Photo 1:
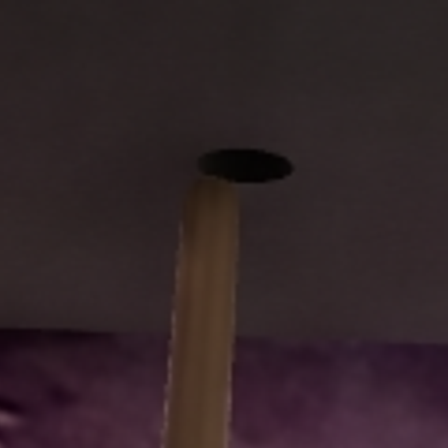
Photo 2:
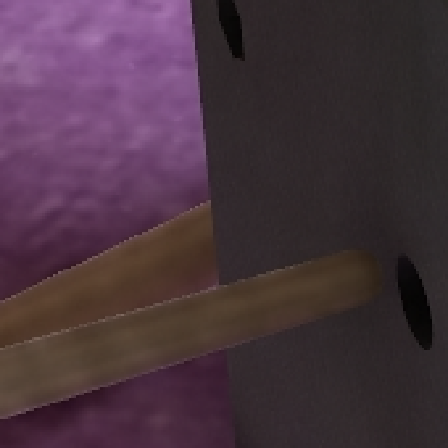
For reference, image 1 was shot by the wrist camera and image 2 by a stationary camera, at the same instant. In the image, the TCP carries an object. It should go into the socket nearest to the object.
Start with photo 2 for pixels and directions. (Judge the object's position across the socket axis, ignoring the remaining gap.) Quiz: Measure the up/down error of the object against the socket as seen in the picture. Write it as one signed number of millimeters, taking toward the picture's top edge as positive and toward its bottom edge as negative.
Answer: +2.9 mm
